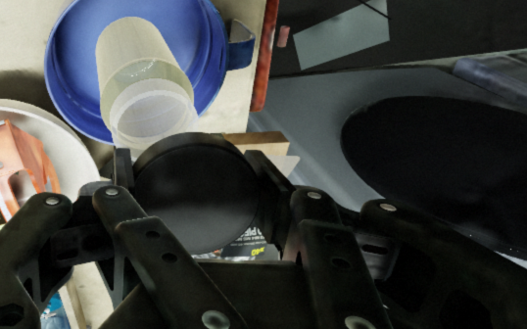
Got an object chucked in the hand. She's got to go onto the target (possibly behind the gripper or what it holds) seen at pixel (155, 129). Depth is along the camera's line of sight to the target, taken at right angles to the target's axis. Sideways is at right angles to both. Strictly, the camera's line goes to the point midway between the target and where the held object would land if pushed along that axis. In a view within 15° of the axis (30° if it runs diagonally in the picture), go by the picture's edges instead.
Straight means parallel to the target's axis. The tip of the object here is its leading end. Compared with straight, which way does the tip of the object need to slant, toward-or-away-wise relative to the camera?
Toward the camera
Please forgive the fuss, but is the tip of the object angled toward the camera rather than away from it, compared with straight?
No
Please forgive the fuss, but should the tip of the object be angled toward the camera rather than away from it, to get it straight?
Yes
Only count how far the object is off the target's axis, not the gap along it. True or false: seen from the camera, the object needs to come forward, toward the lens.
True
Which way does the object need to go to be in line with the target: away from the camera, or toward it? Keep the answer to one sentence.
It needs to go toward the camera.
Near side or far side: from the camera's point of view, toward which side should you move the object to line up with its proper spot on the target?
Near side
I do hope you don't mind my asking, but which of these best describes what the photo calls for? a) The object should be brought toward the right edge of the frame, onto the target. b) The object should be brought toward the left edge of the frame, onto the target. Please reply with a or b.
b
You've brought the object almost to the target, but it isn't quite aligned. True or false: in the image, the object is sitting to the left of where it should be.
False
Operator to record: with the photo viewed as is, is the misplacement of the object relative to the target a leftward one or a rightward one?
Rightward
